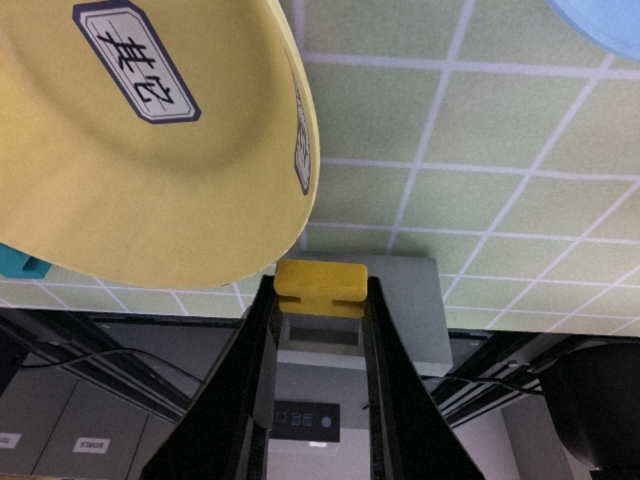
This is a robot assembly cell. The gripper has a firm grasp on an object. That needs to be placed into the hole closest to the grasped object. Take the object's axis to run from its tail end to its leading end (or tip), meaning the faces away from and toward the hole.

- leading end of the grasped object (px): (322, 303)
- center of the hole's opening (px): (322, 329)
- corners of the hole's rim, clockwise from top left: (287, 315), (360, 320), (360, 345), (283, 339)
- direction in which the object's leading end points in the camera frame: [0.03, 0.64, 0.76]
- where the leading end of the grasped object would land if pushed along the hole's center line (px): (323, 326)

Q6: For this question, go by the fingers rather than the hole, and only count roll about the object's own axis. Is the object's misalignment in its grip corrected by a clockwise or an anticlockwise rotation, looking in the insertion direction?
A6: Anticlockwise

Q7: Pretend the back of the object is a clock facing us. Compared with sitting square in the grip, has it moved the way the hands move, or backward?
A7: It has moved the way the hands move, 4°.

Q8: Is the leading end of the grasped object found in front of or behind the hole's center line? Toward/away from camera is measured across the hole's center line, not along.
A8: behind
